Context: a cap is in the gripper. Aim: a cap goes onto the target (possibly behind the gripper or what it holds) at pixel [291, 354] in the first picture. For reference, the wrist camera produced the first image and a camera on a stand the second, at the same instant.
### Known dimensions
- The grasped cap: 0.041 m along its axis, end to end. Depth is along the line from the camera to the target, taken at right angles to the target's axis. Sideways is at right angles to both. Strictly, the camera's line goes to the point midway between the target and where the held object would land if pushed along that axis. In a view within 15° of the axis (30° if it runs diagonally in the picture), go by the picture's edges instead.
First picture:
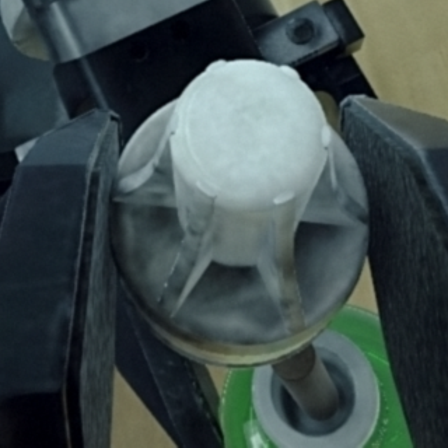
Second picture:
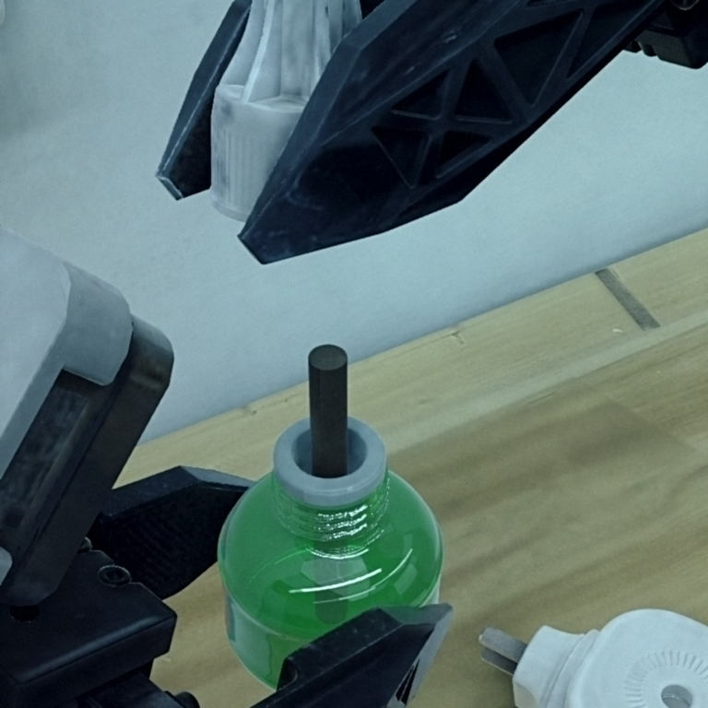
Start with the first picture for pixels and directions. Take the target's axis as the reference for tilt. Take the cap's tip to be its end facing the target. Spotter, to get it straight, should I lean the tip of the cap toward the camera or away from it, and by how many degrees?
Toward the camera, 15°

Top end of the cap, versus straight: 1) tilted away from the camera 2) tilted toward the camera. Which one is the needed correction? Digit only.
1

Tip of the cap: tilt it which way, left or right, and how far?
7° to the right

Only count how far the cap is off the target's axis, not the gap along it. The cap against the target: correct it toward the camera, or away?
toward the camera
